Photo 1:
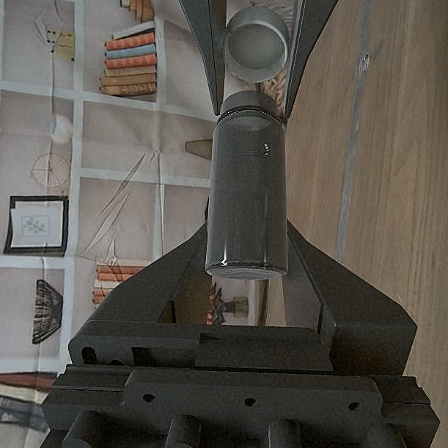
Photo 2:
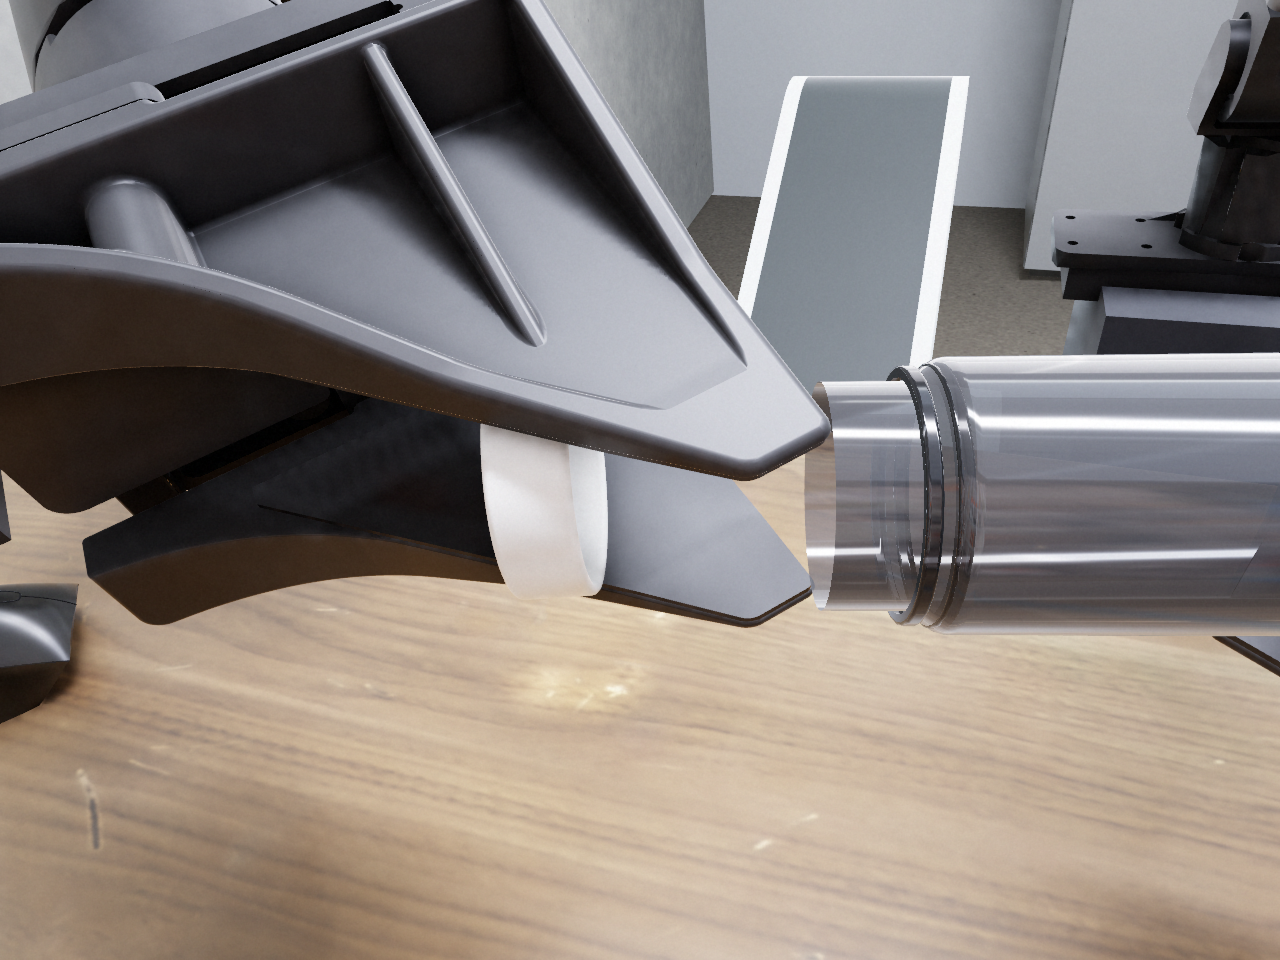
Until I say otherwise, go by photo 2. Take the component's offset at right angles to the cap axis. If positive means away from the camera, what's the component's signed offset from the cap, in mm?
-5 mm
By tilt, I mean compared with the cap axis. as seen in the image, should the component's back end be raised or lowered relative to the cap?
it should be raised.
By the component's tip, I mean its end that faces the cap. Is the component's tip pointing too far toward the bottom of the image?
No
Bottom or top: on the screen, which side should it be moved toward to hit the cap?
top
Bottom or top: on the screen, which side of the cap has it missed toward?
bottom
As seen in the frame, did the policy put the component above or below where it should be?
Below
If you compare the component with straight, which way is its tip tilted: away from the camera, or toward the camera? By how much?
Toward the camera, 2.0 degrees
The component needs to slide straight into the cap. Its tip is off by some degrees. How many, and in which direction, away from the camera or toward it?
2.0 degrees, toward the camera.
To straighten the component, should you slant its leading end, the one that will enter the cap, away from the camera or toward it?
away
